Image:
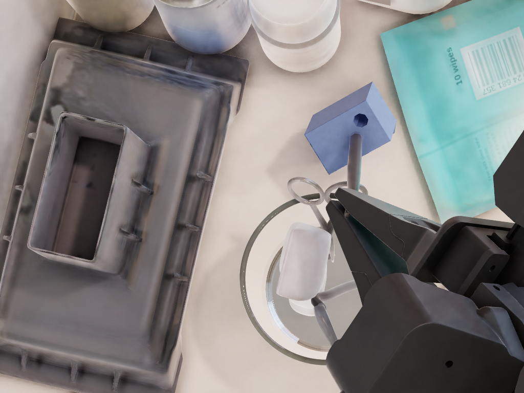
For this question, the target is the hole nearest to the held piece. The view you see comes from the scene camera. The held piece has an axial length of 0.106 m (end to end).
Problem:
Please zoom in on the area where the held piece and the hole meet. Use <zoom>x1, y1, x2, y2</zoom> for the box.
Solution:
<zoom>300, 70, 400, 170</zoom>
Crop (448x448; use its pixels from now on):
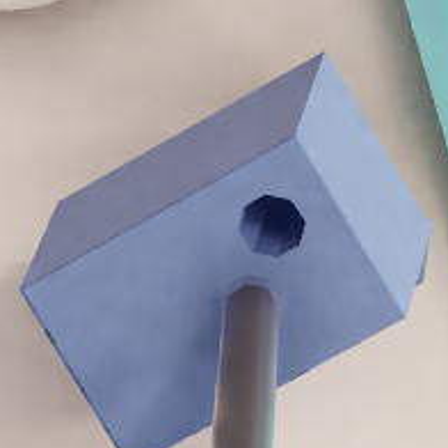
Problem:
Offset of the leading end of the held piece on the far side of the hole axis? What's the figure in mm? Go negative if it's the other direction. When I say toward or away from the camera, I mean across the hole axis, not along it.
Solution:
+6.9
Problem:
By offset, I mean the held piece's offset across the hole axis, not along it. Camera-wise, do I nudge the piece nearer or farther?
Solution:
nearer
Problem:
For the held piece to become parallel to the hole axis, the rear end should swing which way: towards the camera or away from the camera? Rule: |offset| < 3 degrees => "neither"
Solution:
neither
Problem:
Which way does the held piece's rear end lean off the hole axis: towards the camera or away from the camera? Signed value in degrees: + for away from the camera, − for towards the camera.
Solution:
+1
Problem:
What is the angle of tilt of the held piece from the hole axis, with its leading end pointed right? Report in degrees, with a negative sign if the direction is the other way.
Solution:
-4
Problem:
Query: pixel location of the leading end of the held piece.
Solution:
[251, 298]
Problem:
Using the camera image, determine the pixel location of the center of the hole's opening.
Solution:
[272, 225]
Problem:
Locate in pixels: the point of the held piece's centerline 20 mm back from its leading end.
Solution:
[245, 358]
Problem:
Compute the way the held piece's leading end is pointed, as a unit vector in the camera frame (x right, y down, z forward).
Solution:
[0.08, -0.33, 0.94]
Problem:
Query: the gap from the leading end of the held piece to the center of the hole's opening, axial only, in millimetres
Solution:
4.2
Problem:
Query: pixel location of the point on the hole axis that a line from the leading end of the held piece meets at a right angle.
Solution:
[268, 236]
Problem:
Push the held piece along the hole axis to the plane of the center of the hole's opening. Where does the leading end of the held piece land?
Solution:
[254, 287]
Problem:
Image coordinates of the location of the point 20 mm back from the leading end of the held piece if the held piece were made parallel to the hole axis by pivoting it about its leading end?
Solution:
[232, 351]
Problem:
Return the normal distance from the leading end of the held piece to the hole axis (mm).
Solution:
6.9
